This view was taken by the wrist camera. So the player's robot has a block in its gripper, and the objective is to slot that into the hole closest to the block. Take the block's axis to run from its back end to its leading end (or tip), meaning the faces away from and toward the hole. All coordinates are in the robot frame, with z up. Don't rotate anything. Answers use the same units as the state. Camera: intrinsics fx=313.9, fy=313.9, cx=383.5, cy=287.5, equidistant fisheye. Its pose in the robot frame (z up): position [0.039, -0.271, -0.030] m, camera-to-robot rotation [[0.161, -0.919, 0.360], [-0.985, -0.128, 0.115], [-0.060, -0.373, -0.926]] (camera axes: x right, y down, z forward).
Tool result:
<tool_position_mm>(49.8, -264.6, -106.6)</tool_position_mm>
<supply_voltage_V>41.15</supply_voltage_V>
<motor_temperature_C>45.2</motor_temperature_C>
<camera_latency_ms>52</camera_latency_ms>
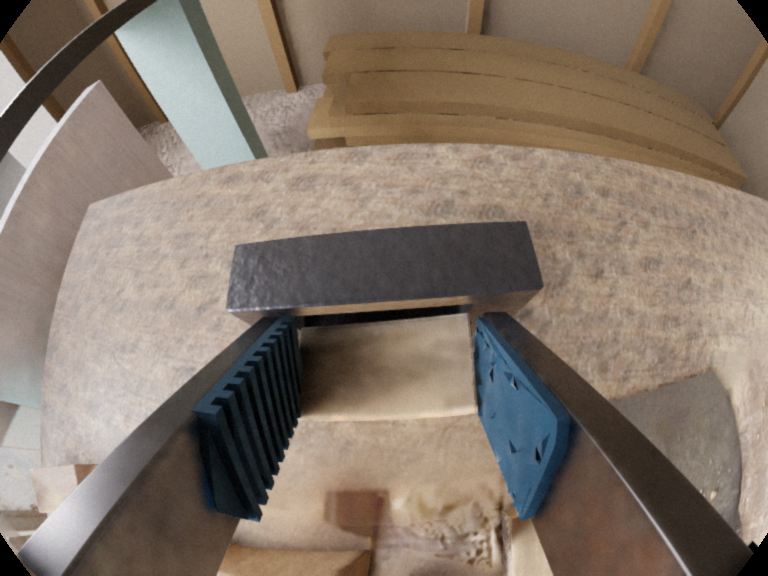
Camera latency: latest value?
52 ms
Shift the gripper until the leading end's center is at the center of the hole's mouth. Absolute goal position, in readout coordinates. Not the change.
(50.6, -262.8, -103.8)
